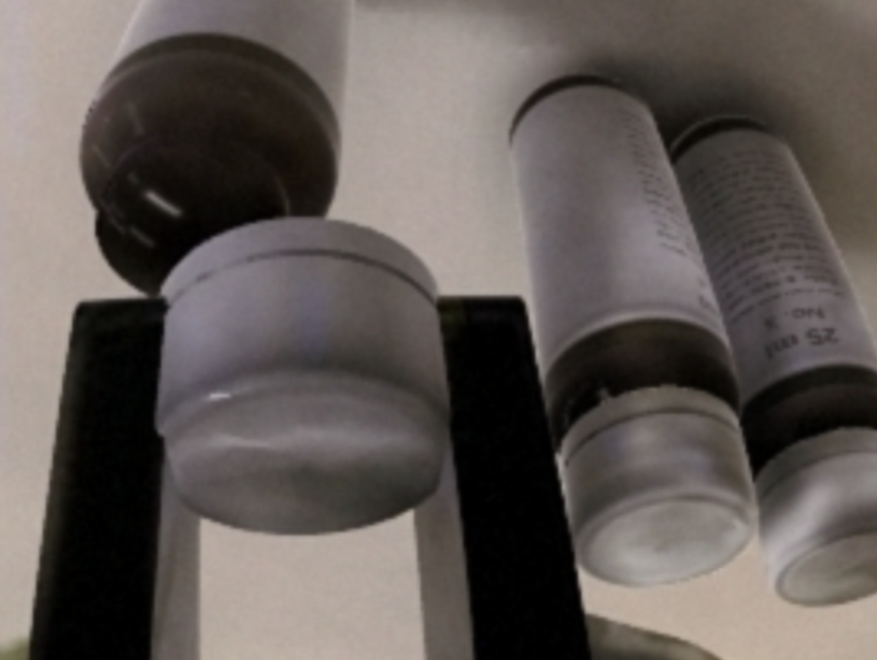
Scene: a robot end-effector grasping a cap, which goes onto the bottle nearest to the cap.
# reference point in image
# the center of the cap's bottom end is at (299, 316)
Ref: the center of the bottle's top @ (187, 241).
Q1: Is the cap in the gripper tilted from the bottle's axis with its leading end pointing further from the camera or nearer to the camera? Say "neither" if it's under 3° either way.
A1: neither
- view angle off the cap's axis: 50°
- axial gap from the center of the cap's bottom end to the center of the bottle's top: 8.6 mm
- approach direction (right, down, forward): [0.11, -0.76, 0.64]
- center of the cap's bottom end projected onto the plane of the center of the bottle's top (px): (308, 241)
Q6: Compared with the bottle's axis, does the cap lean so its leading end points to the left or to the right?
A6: left
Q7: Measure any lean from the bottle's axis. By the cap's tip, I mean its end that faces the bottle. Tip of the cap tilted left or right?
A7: Left
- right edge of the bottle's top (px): (282, 259)
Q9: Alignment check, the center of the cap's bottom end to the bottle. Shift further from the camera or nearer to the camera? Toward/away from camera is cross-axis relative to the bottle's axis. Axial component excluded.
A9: further
